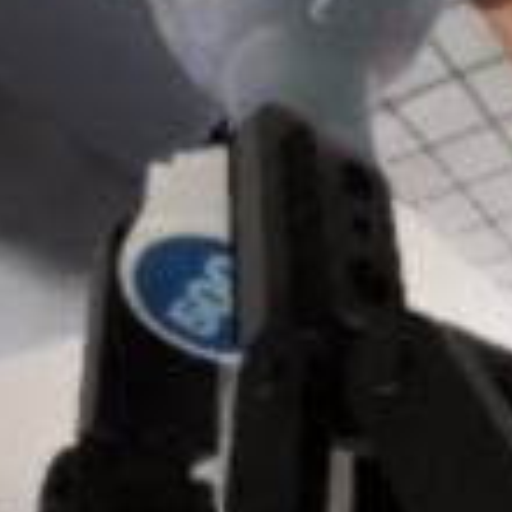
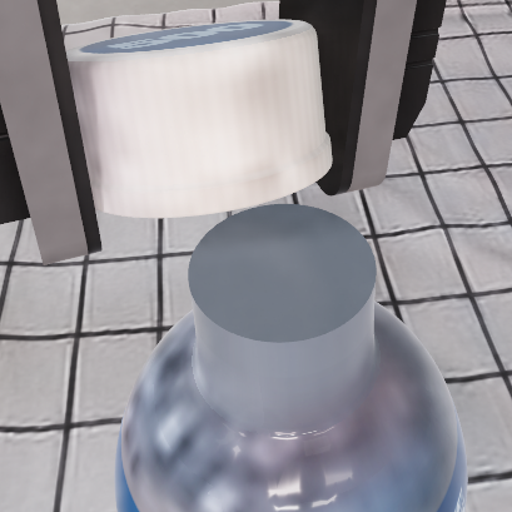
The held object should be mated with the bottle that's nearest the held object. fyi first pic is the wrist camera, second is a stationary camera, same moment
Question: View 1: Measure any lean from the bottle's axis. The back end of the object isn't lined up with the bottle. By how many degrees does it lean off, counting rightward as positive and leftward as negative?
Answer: -14.3°
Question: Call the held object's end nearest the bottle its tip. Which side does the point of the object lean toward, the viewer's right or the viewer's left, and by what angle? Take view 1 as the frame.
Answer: The viewer's right, 14.3°
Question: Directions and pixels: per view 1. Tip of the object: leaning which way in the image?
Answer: Right
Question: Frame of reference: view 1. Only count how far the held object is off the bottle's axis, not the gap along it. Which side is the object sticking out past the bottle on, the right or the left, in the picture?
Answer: left
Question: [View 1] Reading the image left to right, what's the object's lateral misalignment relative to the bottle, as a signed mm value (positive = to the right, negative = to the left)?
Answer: -10 mm
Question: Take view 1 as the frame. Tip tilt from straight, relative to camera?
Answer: 18.5° away from the camera.
